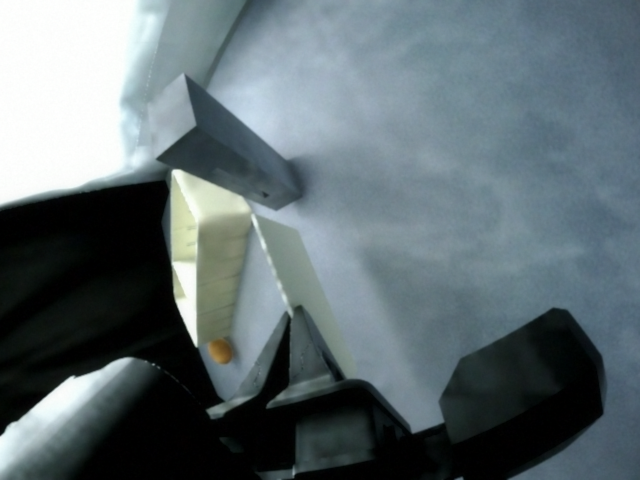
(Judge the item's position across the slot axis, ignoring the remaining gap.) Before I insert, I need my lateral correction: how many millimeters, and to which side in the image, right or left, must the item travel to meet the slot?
11 mm, left
